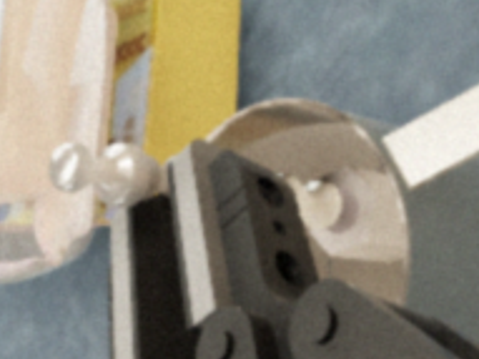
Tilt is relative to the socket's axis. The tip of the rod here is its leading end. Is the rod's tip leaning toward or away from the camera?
It's leaning away from the camera.

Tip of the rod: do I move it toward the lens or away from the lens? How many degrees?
Toward the lens, 2°

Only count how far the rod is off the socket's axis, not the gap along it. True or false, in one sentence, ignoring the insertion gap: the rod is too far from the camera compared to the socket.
False, it is not too far from the camera.

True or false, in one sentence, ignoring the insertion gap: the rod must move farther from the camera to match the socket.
True, it must move farther from the camera.
